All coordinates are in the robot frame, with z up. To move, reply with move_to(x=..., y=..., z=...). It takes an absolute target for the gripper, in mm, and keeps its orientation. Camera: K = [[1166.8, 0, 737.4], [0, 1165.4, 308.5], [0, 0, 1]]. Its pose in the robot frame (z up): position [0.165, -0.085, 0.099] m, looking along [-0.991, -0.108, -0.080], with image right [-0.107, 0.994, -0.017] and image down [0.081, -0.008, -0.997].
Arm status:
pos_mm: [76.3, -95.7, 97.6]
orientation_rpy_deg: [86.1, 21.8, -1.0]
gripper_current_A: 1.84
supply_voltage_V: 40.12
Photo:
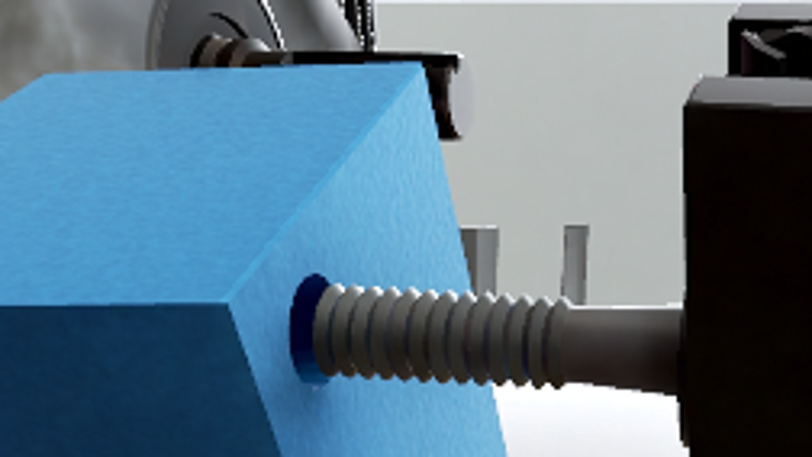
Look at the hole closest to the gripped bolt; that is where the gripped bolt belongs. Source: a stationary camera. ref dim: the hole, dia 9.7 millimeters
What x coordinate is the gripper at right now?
76.3

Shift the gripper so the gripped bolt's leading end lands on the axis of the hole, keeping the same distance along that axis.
move_to(x=75.7, y=-95.7, z=97.5)
